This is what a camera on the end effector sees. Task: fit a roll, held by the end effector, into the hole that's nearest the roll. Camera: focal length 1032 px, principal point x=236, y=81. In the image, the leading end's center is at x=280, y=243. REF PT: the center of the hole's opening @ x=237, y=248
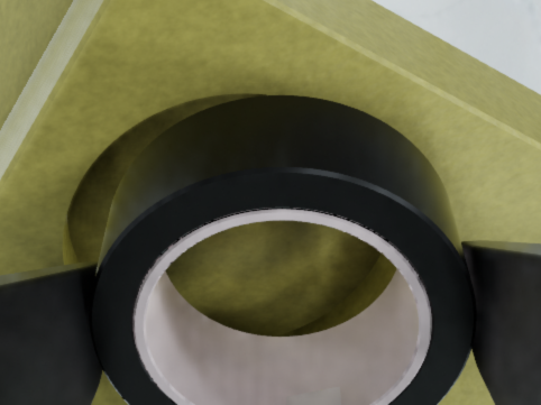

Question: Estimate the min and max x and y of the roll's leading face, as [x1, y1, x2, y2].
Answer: [108, 92, 453, 371]

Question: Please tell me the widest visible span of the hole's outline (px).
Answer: 346 px

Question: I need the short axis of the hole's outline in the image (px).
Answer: 286 px

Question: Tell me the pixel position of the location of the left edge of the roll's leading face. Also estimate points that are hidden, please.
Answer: x=111, y=260

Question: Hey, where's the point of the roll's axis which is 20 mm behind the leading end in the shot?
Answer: x=281, y=331

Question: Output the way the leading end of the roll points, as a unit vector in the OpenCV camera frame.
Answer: [0.03, -0.48, 0.88]

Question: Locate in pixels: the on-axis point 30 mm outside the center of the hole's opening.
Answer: x=255, y=377

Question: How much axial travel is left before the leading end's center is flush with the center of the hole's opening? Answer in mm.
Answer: 3.8 mm

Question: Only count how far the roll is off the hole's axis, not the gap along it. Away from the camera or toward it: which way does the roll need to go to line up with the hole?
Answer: away

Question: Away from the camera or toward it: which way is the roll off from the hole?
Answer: toward

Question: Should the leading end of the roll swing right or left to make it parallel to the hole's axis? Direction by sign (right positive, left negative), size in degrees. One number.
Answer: -6

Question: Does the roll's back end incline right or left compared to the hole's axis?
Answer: Left

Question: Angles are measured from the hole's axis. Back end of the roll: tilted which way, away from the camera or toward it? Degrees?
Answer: Away from the camera, 2°

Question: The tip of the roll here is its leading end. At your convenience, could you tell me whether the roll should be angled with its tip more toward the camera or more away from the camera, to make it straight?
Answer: Away

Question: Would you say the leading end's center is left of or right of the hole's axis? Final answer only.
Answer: Right

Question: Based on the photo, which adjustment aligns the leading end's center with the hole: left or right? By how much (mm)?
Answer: Left, 6.8 mm
